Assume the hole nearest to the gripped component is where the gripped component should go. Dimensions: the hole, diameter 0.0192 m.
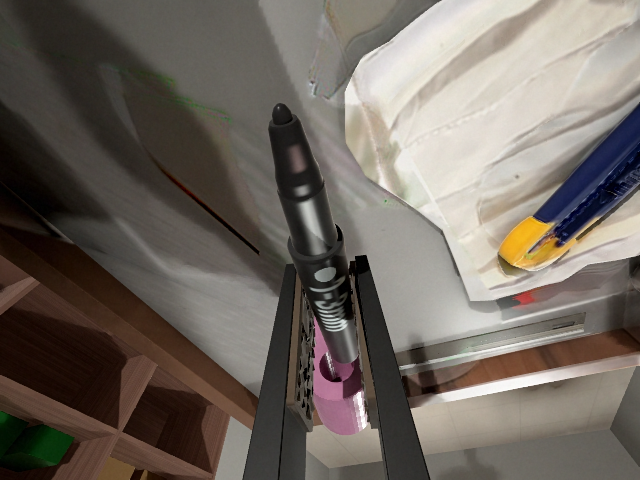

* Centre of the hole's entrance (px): x=336, y=364
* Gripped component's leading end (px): x=344, y=349
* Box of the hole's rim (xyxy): [319, 348, 354, 382]
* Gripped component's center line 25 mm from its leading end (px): x=339, y=330
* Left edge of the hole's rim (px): x=319, y=368
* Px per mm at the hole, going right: 1.8
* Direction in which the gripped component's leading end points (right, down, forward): [0.16, 0.65, 0.74]
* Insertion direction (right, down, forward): [0.16, 0.81, 0.56]
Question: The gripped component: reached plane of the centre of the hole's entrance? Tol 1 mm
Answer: No
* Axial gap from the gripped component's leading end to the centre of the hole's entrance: 12.6 mm
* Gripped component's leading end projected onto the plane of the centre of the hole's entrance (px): x=347, y=362
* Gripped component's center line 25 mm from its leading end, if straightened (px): x=338, y=317
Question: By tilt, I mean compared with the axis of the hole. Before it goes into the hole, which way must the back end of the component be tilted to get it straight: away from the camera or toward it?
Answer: The back end must be tilted 14.3° away from the camera.
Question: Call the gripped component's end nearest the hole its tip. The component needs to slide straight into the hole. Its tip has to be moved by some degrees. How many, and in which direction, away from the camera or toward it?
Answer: 14.3 degrees, toward the camera.
